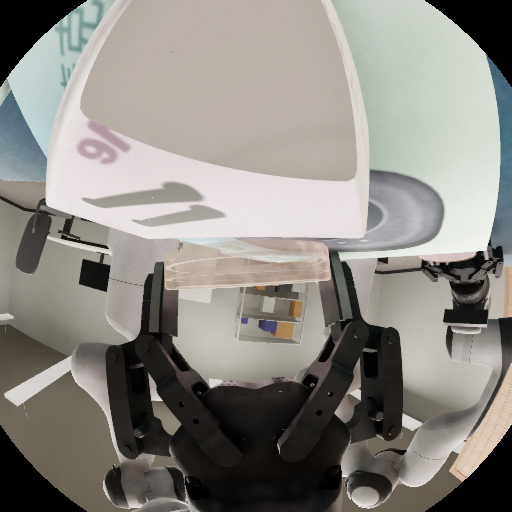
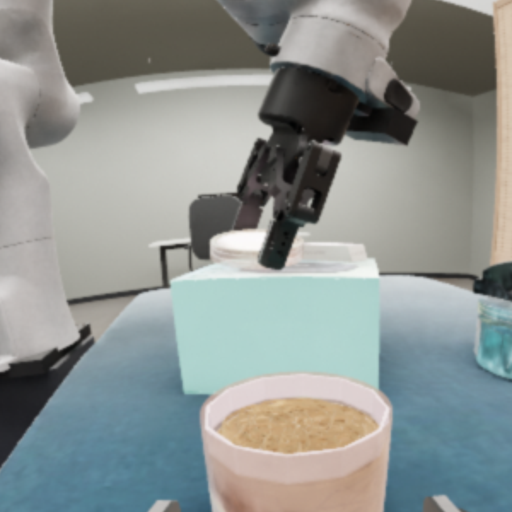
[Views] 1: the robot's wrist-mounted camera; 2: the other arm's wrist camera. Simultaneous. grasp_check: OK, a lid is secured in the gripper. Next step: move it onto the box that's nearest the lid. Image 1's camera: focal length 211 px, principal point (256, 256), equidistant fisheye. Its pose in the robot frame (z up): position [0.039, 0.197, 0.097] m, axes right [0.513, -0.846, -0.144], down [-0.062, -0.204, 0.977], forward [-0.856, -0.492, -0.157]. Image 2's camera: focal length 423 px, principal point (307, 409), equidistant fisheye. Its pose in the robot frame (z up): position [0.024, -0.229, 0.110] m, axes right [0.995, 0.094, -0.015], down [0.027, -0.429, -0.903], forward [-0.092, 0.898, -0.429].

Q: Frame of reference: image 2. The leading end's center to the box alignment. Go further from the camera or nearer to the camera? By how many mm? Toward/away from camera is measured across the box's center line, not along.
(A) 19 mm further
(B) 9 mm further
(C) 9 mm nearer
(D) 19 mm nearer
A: B
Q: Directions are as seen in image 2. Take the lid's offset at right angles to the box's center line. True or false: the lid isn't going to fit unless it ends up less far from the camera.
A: False
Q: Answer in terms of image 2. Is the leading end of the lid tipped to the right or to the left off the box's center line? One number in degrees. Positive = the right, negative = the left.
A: -3
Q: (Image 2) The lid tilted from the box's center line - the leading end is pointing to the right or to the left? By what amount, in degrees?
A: Left, 3 degrees
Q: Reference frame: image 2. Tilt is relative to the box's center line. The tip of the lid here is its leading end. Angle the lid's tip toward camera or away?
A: toward
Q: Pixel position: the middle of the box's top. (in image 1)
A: (250, 220)
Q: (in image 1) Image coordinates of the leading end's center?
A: (246, 257)
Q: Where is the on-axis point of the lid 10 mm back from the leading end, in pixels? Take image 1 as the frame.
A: (247, 276)
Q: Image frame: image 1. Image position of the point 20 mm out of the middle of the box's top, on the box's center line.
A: (243, 271)
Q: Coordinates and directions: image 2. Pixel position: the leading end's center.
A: (256, 255)
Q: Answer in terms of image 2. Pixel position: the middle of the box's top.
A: (287, 264)
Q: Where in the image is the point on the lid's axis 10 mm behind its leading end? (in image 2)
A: (256, 244)
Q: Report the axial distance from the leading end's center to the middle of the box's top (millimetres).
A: 10 mm
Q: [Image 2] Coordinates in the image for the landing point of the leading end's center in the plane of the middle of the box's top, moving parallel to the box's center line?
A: (257, 266)
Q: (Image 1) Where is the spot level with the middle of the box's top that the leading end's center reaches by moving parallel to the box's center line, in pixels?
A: (249, 238)
